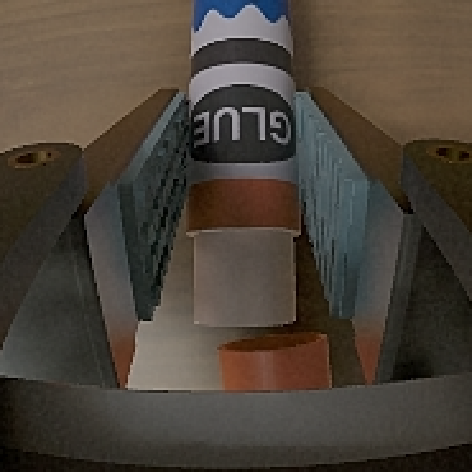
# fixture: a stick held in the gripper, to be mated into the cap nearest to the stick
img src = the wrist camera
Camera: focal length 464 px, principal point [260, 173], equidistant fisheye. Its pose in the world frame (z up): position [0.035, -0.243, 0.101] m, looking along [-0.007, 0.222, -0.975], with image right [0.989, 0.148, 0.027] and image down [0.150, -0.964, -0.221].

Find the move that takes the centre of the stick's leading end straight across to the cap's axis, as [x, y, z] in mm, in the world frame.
[5.7, 1.4, -5.3]
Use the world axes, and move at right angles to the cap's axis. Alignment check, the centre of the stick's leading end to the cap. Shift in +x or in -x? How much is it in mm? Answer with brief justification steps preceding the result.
Move right ≈ 5.8 mm, along [0.97, 0.24, 0.01]
Move away from the camera ≈ 5.4 mm, along [0.01, 0.00, -1.00]
x: 5.8 × 0.97 + 5.4 × 0.01 = 5.7 mm
Answer: +x, 5.7 mm
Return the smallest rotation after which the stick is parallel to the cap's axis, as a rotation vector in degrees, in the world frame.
[1, 0, 5]
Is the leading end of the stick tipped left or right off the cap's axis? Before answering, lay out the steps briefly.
Leading end at [245, 322]
50 mm back along its center line: [242, 112]
If it were straight, that would be at [226, 112]
The difference has a component of 16.3 px right
At about 4.09 px/mm, that's 16.3 / 4.09 = 4.0 mm
Its tail end leans asin(4.0 / 50) = 5° that way, so its leading end points left
Answer: Left
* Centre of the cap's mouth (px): [272, 341]
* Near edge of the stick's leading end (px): [244, 326]
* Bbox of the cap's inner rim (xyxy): [224, 333, 321, 350]
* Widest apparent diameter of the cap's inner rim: 98 px
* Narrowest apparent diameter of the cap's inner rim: 14 px
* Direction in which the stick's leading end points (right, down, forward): [0.02, 0.97, -0.23]
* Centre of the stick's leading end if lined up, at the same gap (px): [270, 317]
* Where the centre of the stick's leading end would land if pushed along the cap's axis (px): [247, 347]
